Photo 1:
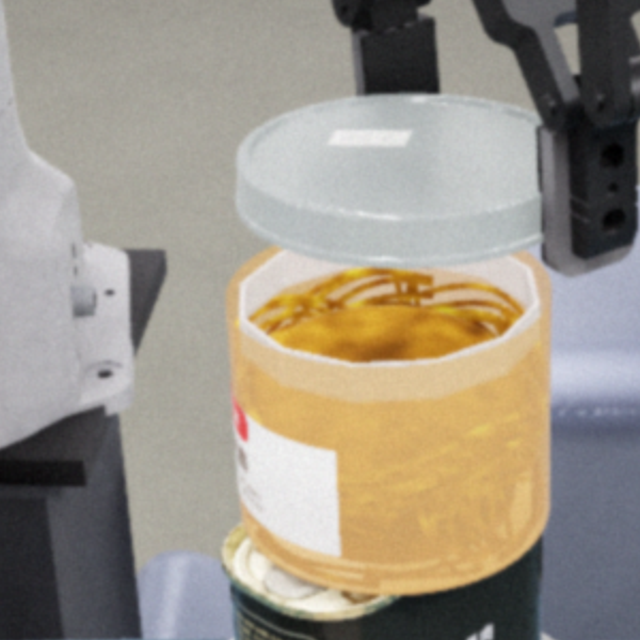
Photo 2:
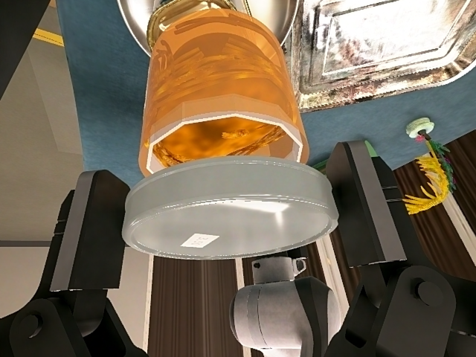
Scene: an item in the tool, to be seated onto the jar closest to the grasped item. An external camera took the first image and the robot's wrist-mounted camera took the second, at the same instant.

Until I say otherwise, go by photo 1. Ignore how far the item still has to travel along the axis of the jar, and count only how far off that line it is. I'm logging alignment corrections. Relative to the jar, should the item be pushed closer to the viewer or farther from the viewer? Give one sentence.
It should be pushed closer to the viewer.

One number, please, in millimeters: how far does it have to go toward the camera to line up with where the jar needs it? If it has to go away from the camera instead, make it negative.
+2 mm

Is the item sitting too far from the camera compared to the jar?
Yes

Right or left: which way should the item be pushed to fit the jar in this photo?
It should be pushed to the left.

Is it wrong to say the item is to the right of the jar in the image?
No

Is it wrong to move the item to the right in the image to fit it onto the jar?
Yes

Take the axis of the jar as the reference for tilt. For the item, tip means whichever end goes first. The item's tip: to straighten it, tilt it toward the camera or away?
Away, by 2°.

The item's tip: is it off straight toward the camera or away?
Toward, by 2°.
